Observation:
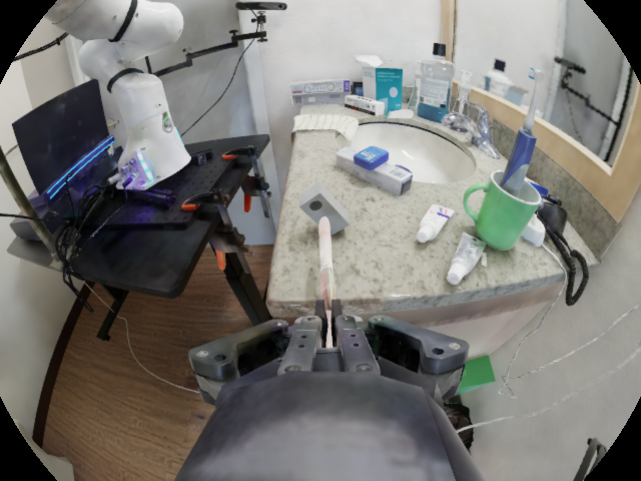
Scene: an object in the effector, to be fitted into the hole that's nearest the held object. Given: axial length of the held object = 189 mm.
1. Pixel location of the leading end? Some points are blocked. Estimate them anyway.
[323, 218]
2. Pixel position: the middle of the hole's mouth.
[315, 205]
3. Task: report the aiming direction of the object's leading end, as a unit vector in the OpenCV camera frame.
[-0.02, -0.67, 0.75]
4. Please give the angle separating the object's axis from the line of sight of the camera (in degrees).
36.7°
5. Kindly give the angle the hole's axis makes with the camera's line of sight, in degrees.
36.1°
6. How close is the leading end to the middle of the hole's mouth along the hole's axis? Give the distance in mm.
18.2 mm
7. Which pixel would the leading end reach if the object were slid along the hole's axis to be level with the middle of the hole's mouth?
[323, 208]
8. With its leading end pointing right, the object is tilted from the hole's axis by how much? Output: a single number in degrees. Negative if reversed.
0.8
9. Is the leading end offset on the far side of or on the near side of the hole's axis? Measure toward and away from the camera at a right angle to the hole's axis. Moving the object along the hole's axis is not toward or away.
far side
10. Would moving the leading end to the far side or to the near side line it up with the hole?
near side
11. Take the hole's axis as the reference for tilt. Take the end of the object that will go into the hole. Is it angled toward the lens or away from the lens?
Away from the lens
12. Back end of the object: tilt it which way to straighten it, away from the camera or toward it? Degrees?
Away from the camera, 2.4°
